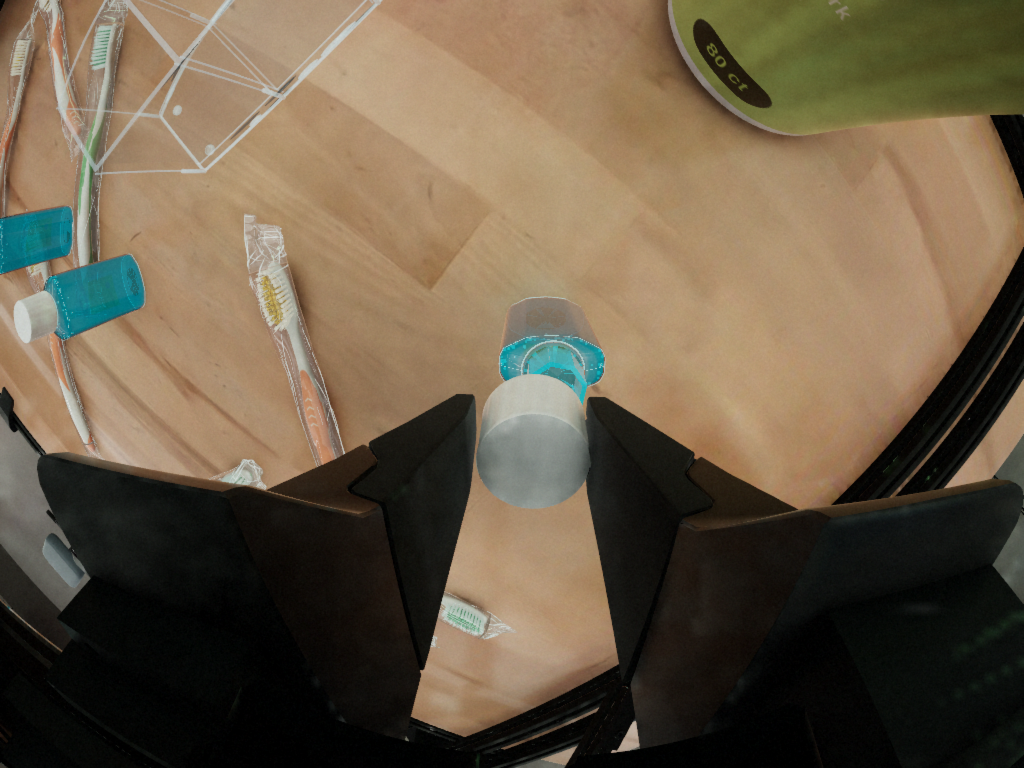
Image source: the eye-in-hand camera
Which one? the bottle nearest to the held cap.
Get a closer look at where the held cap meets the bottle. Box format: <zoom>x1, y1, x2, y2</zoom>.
<zoom>440, 270, 650, 480</zoom>
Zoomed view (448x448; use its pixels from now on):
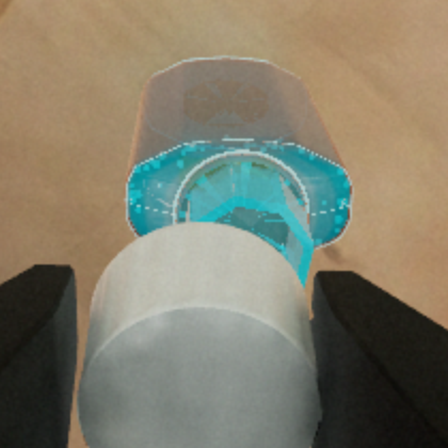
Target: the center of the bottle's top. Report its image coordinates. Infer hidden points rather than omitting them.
(247, 258)
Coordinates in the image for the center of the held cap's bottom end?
(199, 322)
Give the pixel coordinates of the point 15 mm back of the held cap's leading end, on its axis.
(199, 397)
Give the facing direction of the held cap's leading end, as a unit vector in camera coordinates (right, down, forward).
[0.04, -0.38, 0.92]
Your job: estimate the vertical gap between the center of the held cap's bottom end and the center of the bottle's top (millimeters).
27.2 mm
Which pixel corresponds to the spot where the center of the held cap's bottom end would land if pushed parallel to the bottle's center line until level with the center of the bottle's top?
(197, 227)
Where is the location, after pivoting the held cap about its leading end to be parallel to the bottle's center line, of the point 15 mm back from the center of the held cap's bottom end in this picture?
(200, 396)
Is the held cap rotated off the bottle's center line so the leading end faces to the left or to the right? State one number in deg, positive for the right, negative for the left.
0
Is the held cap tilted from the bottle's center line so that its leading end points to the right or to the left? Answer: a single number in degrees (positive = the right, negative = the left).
0
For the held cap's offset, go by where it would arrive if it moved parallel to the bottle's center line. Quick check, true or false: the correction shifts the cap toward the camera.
False
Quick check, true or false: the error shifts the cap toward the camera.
True
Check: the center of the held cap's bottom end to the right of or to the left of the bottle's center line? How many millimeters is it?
Left, 6.3 mm
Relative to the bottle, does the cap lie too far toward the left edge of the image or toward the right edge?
It lies too far toward the left edge.
